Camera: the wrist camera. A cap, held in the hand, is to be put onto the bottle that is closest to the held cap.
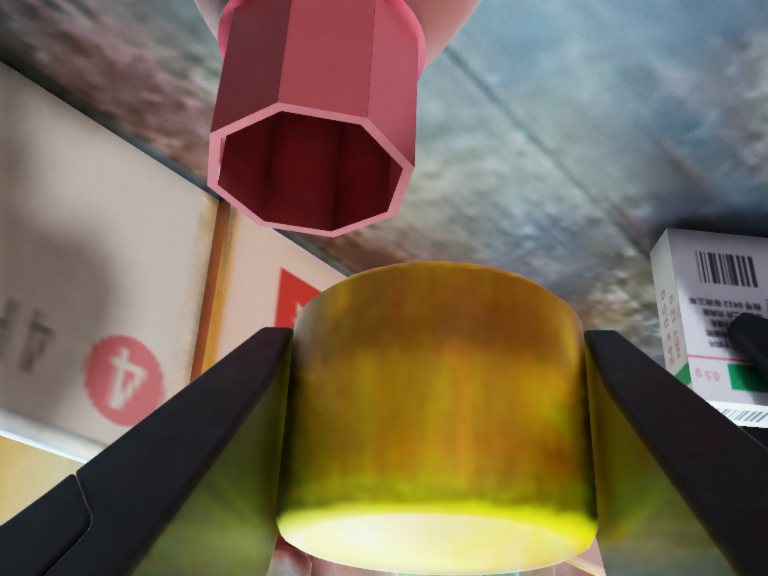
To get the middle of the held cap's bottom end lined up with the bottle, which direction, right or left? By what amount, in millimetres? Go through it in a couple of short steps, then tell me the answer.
Leading end at (437, 324), bottle at (308, 176)
Gap along the axis ≈ 22.3 mm
Pushed straight on, it lands at (439, 178)
Its miss has a component of 130.7 px right
Scale that way ≈ 7.45 px/mm
Offset = 130.7 / 7.45 = 17.5 mm
Answer: 17.5 mm left
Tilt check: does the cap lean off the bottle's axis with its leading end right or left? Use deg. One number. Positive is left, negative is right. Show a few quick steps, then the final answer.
Leading end at (437, 324)
20 mm back along its center line: (435, 488)
If it were straight, that would be at (435, 485)
The difference has a component of 0.5 px right
At about 9.16 px/mm, that's 0.5 / 9.16 = 0.1 mm
Its tail end leans asin(0.1 / 20) = 0° that way
Answer: 0
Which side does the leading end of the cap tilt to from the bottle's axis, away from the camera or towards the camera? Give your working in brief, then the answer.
If it were straight, the cap would be seen about 61° from end-on
It's seen about 64° from end-on
Its tail end leans 64 - 61 = 3° away from the camera, so its leading end points towards the camera
Answer: towards
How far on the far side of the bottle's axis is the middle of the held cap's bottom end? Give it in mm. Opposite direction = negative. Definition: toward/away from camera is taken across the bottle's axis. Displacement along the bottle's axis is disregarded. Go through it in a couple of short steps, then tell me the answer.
Leading end at (437, 324), bottle at (308, 176)
Gap along the axis ≈ 22.3 mm
Pushed straight on, it lands at (439, 178)
Its miss has a component of 6.9 px towards the camera
Scale that way ≈ 4.66 px/mm
Offset = 6.9 / 4.66 = 1.5 mm
Answer: -1.5
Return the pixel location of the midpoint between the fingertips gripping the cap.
(447, 349)
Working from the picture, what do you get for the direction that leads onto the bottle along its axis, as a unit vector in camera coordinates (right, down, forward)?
[0.04, -0.85, 0.52]
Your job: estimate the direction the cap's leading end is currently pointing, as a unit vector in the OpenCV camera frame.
[0.04, -0.88, 0.48]
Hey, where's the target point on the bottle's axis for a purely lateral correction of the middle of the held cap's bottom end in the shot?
(292, 321)
